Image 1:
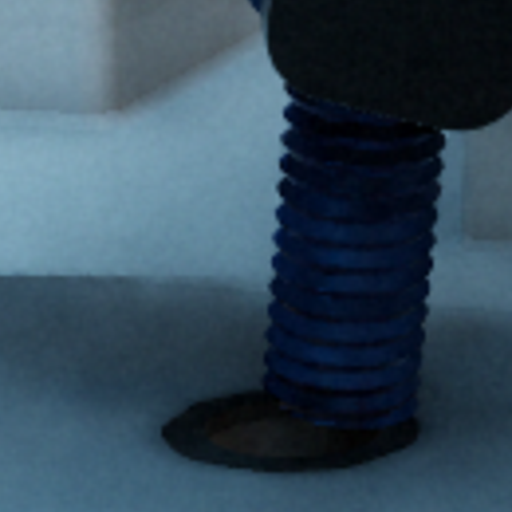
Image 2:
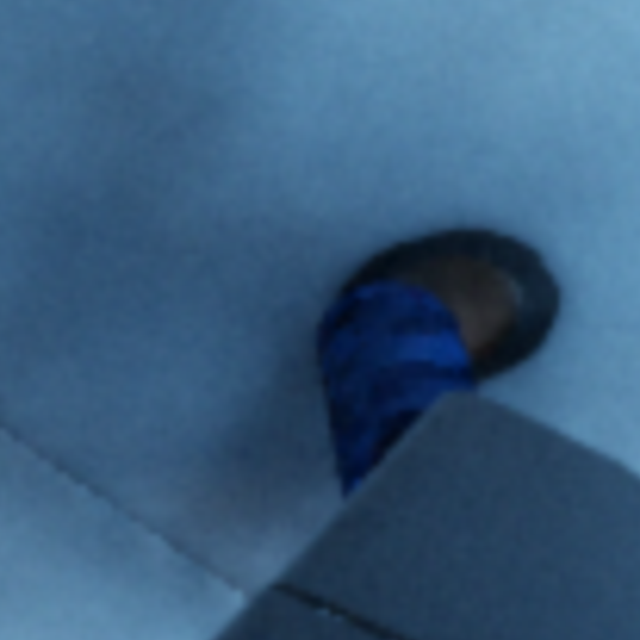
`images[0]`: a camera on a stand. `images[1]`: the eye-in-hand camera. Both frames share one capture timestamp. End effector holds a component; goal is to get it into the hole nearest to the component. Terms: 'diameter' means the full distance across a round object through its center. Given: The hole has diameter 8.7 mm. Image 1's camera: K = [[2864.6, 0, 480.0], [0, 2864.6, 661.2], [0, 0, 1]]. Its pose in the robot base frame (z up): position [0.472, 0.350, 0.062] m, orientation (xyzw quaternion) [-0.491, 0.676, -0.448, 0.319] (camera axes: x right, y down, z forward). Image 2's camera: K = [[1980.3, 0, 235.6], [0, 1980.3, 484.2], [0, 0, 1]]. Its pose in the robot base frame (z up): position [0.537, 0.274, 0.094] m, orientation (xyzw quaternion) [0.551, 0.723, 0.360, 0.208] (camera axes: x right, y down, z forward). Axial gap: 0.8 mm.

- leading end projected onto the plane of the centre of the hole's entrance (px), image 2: (385, 327)
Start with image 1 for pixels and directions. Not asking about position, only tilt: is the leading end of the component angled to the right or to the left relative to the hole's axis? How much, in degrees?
5° left
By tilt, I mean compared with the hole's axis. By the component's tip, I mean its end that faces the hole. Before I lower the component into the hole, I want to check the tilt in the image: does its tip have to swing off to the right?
Yes
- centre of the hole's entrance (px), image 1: (292, 428)
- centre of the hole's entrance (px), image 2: (443, 315)
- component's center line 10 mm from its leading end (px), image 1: (357, 210)
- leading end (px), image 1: (339, 397)
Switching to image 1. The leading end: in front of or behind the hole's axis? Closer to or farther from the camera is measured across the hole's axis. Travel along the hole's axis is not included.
behind
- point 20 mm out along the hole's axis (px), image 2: (510, 599)
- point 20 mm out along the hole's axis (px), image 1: (285, 23)
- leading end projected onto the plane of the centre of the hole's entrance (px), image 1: (340, 413)
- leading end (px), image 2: (387, 338)
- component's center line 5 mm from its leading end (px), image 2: (399, 393)
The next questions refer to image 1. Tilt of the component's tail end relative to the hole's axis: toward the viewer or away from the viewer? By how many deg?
6° toward
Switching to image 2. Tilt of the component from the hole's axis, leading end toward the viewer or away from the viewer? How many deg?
8° away
